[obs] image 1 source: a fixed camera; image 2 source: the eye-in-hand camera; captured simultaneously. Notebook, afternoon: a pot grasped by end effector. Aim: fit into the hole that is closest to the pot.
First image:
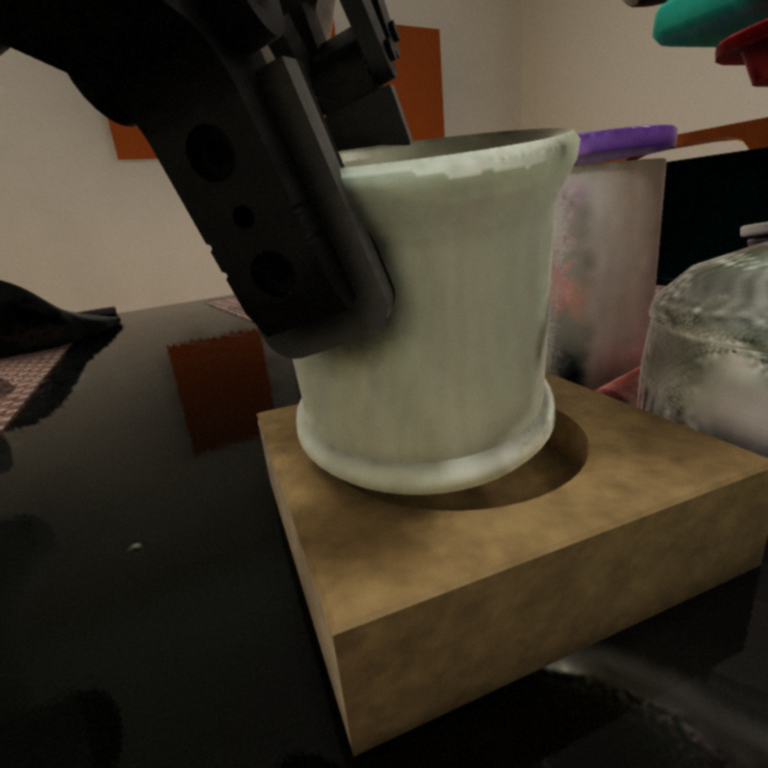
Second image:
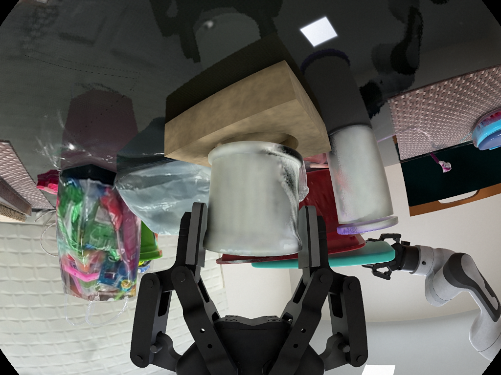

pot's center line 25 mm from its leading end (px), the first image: (414, 320)
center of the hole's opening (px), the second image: (254, 151)
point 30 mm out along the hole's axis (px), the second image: (259, 191)
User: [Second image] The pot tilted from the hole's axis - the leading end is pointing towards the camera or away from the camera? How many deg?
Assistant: 0°
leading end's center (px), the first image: (422, 410)
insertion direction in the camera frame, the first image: [0.10, 0.94, 0.33]
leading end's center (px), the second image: (255, 157)
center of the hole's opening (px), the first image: (452, 436)
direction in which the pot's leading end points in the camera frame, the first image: [0.11, 0.86, 0.49]
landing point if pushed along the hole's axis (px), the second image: (254, 147)
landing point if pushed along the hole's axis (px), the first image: (424, 436)
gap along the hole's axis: 0.0074 m
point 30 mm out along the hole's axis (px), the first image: (446, 323)
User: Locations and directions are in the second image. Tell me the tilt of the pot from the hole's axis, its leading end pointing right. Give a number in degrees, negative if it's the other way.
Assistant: 10
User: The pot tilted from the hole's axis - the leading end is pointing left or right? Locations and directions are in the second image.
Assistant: right
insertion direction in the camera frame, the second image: [-0.13, -0.98, 0.17]
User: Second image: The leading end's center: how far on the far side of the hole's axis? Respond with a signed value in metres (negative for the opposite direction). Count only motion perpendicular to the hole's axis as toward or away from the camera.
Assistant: -0.0074
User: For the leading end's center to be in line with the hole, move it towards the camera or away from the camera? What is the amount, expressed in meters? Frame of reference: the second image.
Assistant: away, 0.0074 m
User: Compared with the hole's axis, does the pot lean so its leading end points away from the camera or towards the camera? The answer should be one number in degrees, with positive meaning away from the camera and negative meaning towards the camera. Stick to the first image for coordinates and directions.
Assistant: 10
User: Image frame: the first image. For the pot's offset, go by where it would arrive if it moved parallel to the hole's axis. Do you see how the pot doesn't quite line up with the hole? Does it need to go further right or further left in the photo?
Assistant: It needs to go further right.
